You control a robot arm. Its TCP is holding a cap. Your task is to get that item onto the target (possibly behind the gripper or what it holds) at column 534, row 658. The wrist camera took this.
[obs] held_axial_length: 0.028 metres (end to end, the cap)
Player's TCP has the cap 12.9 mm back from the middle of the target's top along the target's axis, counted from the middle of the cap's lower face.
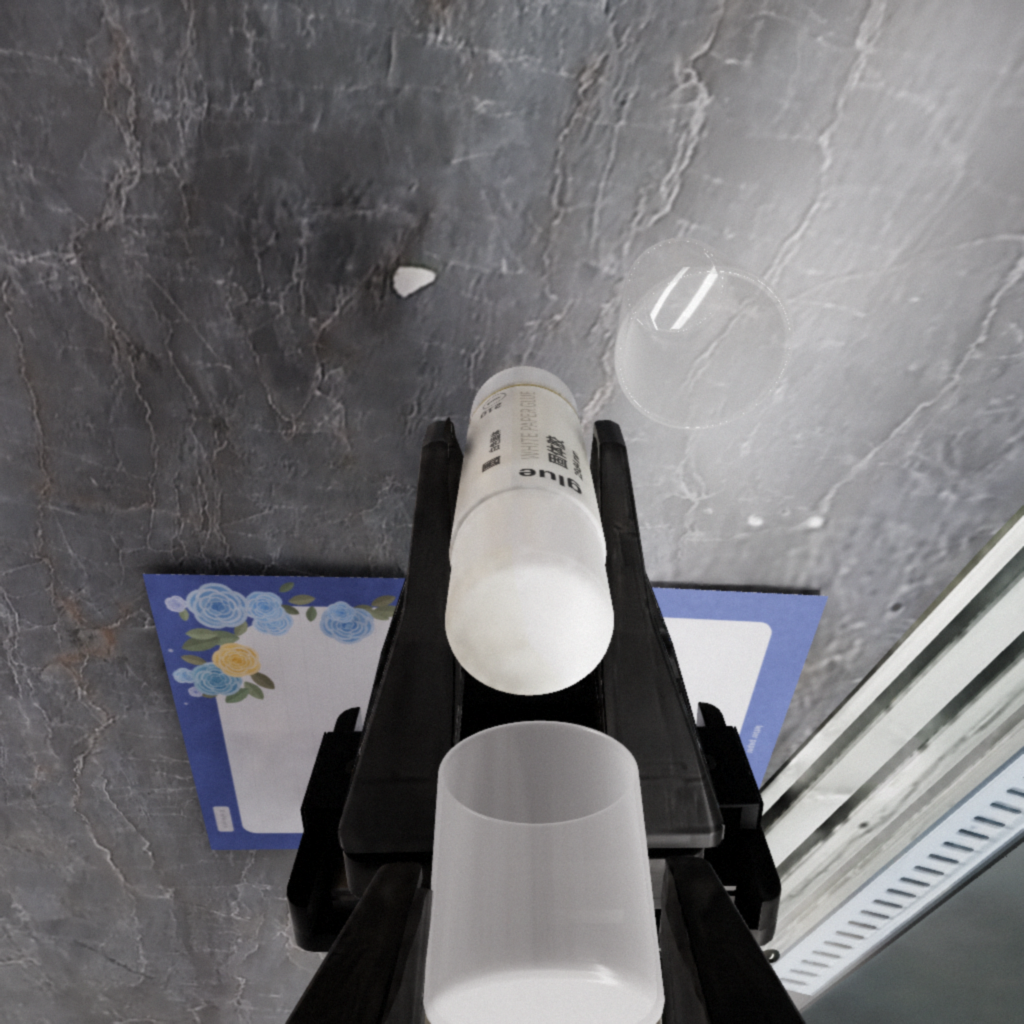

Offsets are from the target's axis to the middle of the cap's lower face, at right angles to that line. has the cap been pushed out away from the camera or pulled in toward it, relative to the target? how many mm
pushed out away from the camera, 8.1 mm
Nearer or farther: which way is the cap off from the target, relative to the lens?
Farther
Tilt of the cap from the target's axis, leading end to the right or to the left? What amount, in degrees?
1° right
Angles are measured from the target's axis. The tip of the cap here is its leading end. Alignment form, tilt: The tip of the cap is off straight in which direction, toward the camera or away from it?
The tip is off straight by 7° toward the camera.
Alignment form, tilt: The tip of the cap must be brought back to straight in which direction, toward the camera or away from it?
The tip must be brought back 7° away from the camera.
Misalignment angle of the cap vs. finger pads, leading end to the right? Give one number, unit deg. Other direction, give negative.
-1
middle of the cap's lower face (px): (538, 777)
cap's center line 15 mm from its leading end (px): (540, 894)
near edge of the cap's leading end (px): (535, 719)
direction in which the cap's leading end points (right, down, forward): [0.00, -0.67, 0.74]
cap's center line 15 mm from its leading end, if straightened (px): (542, 887)
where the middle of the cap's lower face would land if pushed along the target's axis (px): (535, 700)
